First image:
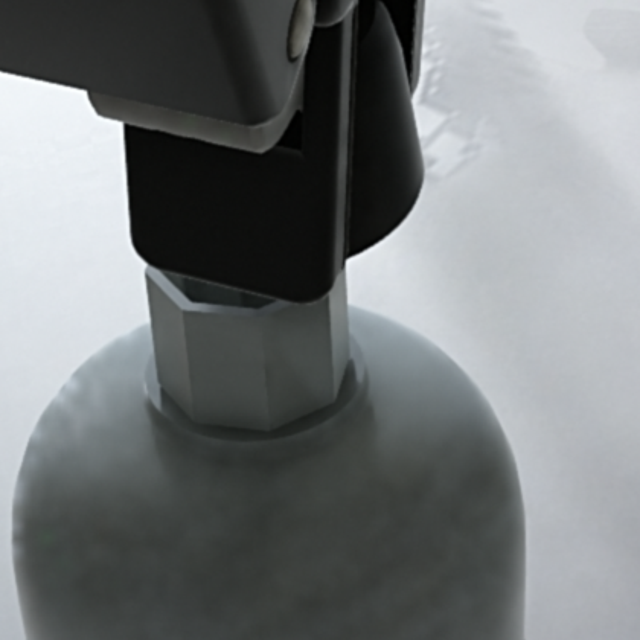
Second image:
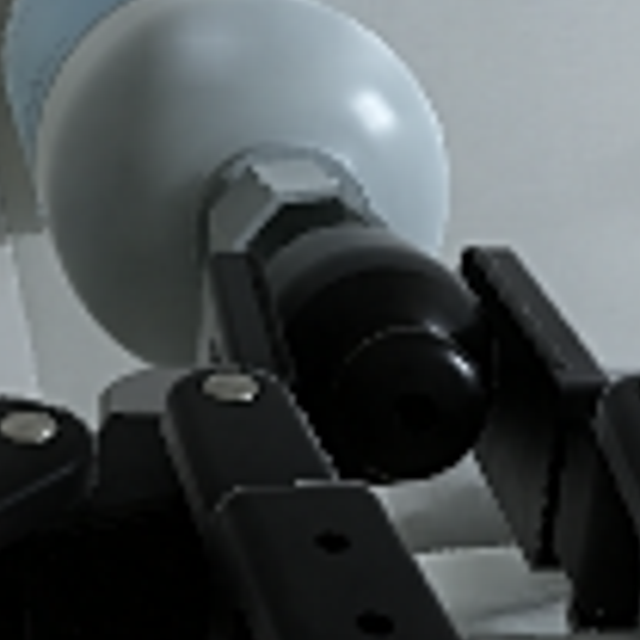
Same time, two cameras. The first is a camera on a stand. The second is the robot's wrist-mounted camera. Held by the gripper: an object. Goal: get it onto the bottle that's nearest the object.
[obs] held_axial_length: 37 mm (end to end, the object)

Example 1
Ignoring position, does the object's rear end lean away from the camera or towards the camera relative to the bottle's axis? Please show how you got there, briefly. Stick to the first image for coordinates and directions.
If it were straight, the object would be seen about 56° from end-on
It's seen about 53° from end-on
Its rear end leans 56 - 53 = 3° towards the camera, so its leading end points away from the camera
=> towards

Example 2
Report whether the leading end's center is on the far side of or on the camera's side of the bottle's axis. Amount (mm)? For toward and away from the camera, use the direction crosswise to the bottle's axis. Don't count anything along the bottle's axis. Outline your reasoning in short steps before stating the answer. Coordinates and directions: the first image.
The first image: leading end at x=301, y=196, bottle at x=244, y=256
The second image: leading end at x=347, y=330, bottle at x=313, y=267
Let g be the gap along the axis, d the offset away from the first image's camera, and s the offset to the right in the first image
s ≈ 6.8 mm
In the first image it looks 6.0 mm out along the axis: 0.81 g + 0.58 d - 0.01 s = 6.0
In the second image it looks -2.1 mm across the axis (right is positive): 0.94 d - 0.35 s = -2.1
Solving: g = 7.3 mm, d = 0.3 mm
=> 0.3 mm to the far side

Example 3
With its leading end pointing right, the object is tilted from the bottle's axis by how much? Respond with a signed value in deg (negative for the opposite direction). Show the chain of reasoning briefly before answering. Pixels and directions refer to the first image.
Leading end at x=301, y=196
10 mm back along its center line: x=282, y=123
If it were straight, that would be at x=296, y=119
The difference has a component of 14.4 px left
At about 9.4 px/mm, that's 14.4 / 9.4 = 1.5 mm
Its rear end leans asin(1.5 / 10) = 9° that way, so its leading end points right
=> 9

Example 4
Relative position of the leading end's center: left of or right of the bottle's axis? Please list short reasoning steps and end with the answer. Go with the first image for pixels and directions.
Leading end at x=301, y=196, bottle at x=244, y=256
Gap along the axis ≈ 7.3 mm
Pushed straight on, it lands at x=305, y=251
Its miss has a component of 60.5 px right
Scale that way ≈ 8.95 px/mm
Offset = 60.5 / 8.95 = 6.8 mm
=> right
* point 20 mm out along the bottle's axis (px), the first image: x=231, y=103
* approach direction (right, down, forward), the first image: [0.07, 0.82, 0.56]
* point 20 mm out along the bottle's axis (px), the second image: x=358, y=318
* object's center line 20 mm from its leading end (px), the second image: x=380, y=370
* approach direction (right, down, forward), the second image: [-0.12, -0.22, 0.97]
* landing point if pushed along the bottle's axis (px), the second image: x=331, y=311
